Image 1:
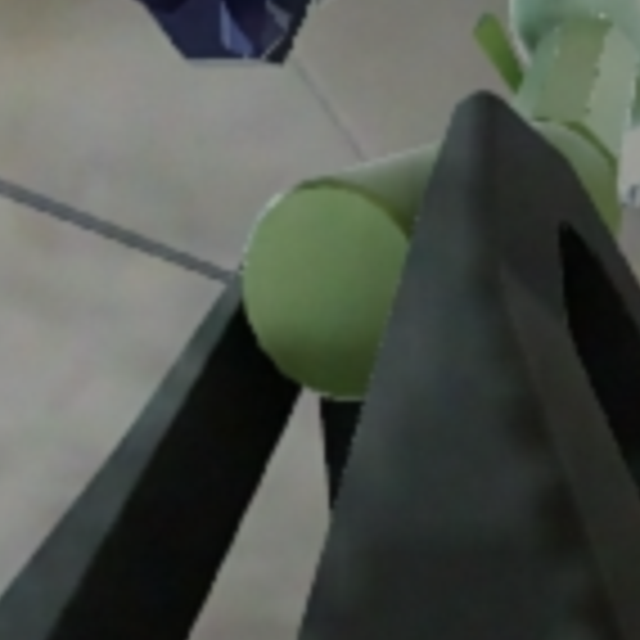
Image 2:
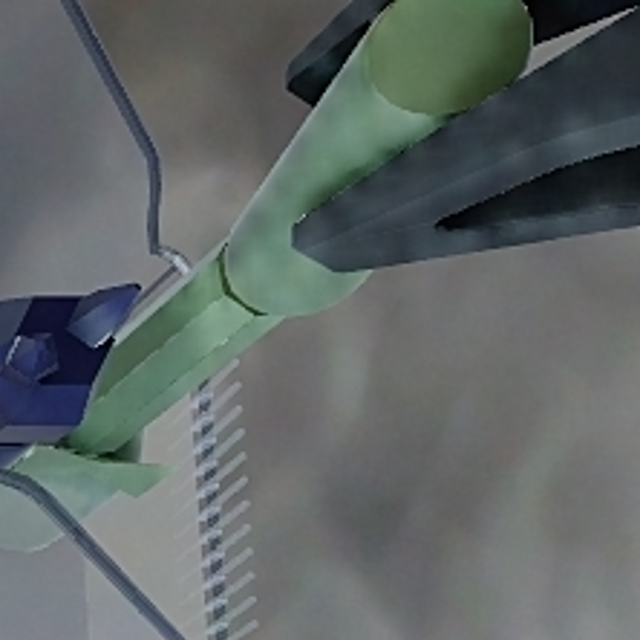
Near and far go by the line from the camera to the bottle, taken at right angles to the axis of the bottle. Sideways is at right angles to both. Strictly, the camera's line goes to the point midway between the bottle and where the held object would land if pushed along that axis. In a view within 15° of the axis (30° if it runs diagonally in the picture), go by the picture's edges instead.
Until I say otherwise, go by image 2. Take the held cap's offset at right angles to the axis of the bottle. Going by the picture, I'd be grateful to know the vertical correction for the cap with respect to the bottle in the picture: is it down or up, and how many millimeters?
Up, 1.3 mm
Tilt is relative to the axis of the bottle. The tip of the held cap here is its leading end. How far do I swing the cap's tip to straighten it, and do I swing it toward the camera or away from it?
18°, toward the camera
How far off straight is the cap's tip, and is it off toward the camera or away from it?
18°, away from the camera
